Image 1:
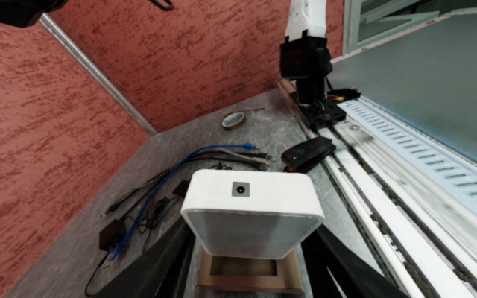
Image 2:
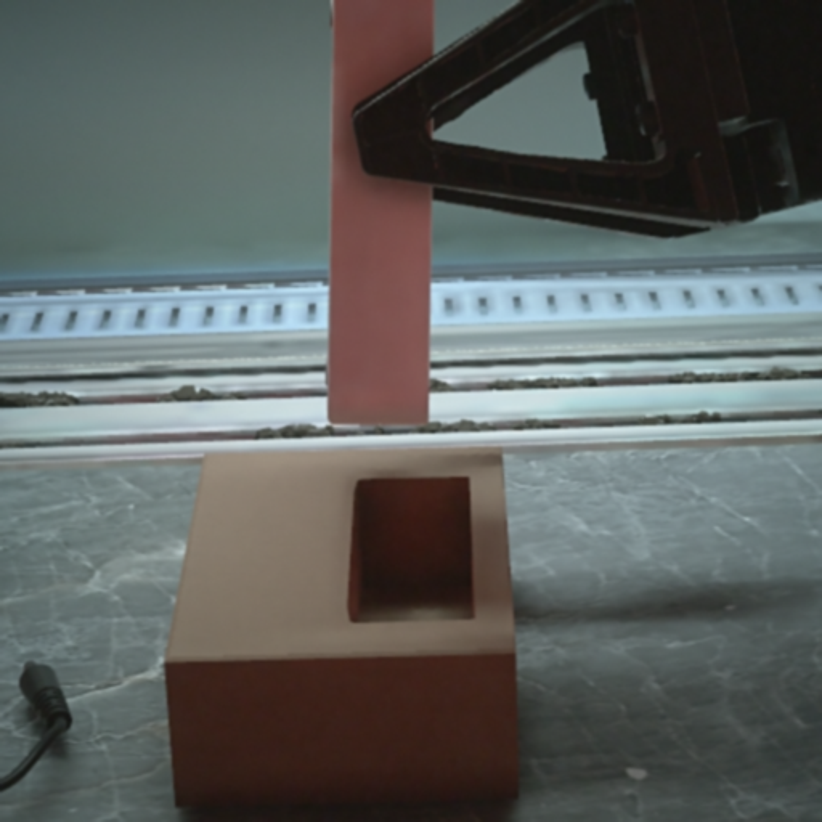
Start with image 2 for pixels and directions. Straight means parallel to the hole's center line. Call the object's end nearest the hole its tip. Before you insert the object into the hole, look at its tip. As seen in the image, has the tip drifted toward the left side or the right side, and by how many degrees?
The left side, 3 degrees
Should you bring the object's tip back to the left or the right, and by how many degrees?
The right, 3°
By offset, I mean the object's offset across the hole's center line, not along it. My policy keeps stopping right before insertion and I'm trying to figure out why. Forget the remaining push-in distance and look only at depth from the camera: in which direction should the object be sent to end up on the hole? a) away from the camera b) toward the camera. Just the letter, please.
b
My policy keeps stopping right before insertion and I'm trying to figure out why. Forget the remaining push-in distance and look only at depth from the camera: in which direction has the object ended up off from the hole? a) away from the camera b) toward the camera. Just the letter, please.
a
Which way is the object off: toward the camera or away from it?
Away from the camera, 13.3 mm.
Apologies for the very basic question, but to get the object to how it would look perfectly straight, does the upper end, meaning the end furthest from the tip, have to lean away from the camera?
No
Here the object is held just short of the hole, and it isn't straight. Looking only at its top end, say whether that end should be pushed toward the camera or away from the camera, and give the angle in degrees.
Toward the camera, 23°
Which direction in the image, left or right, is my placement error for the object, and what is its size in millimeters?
Left, 6.1 mm
